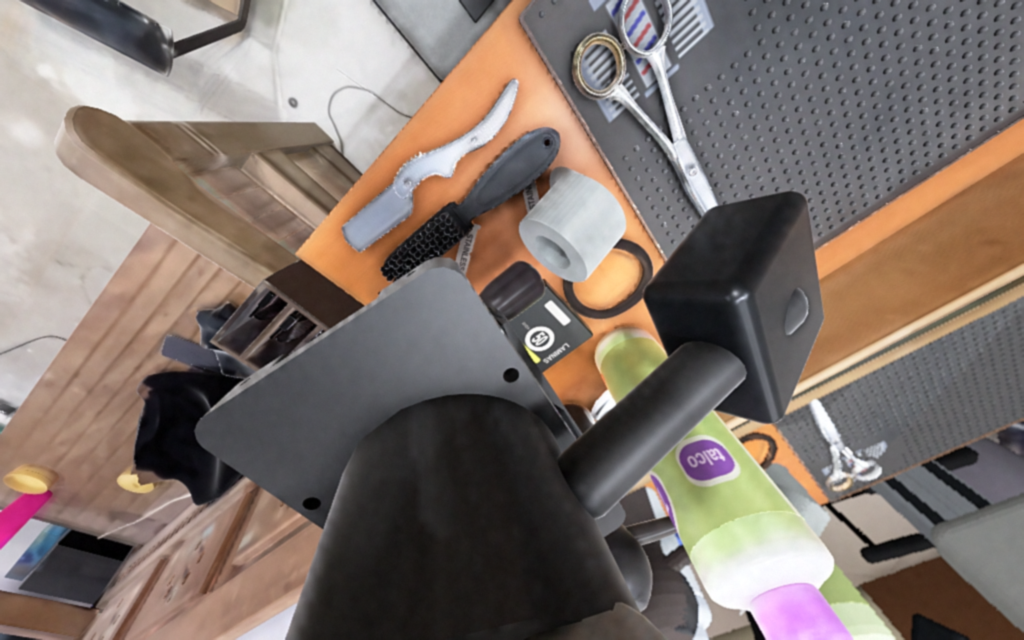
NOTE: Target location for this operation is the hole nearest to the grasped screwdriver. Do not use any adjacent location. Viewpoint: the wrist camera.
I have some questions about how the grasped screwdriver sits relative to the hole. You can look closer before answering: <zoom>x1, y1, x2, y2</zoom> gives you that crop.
<zoom>480, 210, 600, 330</zoom>
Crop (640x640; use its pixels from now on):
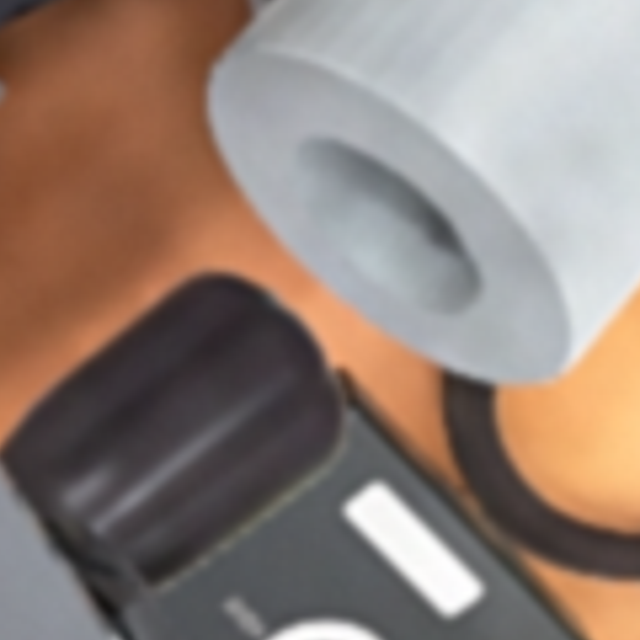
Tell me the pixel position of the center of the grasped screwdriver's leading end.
(293, 344)
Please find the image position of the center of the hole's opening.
(383, 228)
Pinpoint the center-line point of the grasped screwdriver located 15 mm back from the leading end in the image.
(185, 428)
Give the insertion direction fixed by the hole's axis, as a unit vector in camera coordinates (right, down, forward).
[0.64, -0.75, 0.17]
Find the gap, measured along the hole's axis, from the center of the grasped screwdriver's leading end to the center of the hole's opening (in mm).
16.5
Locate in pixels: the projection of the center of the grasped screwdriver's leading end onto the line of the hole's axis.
(287, 340)
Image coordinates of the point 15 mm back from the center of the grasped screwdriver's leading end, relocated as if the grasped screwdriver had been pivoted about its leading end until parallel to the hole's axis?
(203, 449)
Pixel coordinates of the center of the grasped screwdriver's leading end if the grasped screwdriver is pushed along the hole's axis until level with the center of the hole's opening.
(390, 232)
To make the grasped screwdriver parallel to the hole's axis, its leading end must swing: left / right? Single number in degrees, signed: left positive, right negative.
11
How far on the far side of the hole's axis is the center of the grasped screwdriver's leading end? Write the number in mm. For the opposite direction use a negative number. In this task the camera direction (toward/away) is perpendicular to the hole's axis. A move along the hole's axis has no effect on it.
-0.4
